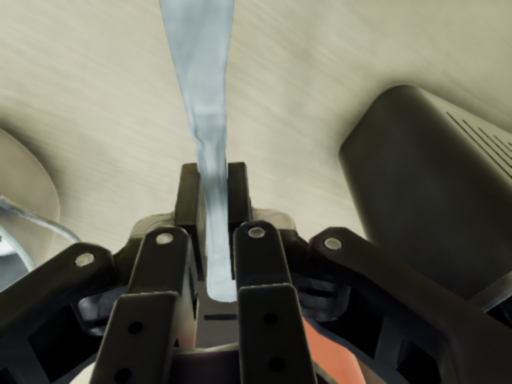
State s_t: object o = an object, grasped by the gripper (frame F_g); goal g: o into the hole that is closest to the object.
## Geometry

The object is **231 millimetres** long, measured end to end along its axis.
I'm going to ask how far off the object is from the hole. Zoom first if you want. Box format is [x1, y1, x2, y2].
[90, 164, 310, 384]
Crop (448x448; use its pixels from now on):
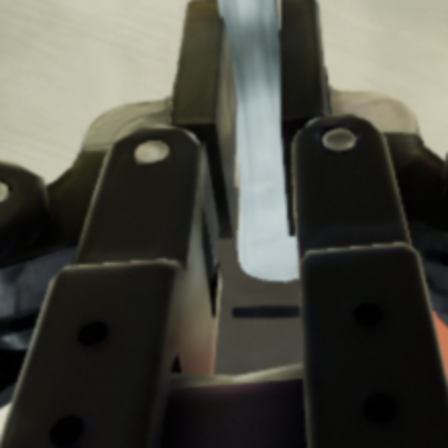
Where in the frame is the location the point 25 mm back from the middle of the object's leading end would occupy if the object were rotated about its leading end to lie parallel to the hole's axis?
[295, 216]
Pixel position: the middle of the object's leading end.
[284, 277]
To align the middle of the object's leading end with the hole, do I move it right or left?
left
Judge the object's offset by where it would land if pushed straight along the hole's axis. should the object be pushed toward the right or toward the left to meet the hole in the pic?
toward the left
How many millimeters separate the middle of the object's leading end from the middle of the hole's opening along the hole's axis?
30.1 mm
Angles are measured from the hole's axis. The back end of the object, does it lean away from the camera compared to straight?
No
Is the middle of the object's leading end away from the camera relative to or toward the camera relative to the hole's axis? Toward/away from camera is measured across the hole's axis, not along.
toward
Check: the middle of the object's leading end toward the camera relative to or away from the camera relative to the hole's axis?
toward
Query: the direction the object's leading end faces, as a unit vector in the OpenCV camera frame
[0.01, 0.69, 0.73]
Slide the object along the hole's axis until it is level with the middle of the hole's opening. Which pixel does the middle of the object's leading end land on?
[274, 337]
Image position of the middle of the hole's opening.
[269, 312]
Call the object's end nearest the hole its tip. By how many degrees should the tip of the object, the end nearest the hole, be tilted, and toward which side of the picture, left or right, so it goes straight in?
8° to the left
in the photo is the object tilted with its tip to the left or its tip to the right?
right
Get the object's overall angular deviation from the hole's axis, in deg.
10 deg
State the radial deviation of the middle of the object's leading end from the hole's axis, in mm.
7.8 mm
